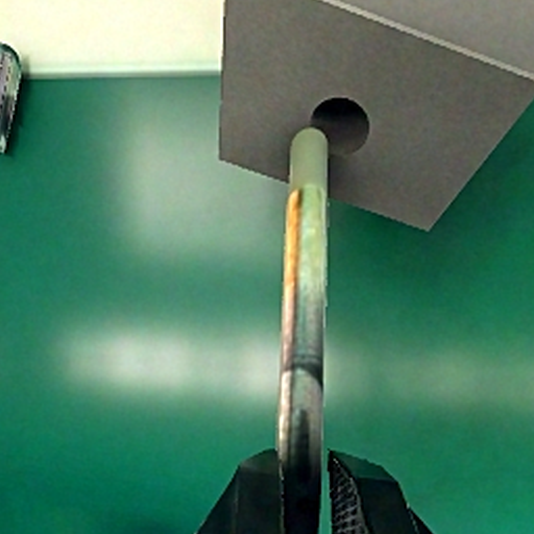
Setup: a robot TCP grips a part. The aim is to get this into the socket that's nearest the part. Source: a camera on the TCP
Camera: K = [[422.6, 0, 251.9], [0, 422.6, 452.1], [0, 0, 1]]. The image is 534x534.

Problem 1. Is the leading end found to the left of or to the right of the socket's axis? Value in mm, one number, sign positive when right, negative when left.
-6
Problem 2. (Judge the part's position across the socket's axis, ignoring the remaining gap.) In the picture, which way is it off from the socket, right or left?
left
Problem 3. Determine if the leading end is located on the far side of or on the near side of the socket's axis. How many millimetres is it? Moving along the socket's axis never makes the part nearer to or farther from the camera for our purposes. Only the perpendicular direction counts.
far side, 4 mm
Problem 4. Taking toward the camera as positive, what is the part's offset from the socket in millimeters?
-4 mm
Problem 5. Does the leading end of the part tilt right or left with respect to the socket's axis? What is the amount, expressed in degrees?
left, 12.6°
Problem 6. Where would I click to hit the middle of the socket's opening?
(339,128)
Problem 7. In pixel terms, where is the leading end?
(309,142)
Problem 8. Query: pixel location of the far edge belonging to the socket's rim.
(330,154)
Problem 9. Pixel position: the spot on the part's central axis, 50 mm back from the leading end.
(303,319)
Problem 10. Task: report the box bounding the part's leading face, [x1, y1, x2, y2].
[291, 125, 328, 157]
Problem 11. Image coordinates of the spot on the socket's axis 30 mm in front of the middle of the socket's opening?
(310,229)
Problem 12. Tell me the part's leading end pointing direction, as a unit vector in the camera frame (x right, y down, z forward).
[0.05, -0.99, 0.15]
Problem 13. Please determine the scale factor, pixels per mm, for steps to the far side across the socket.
3.7
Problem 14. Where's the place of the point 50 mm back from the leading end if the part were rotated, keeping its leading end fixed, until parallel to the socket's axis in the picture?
(259,310)
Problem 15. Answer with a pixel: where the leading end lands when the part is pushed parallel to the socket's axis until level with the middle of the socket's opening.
(311,134)
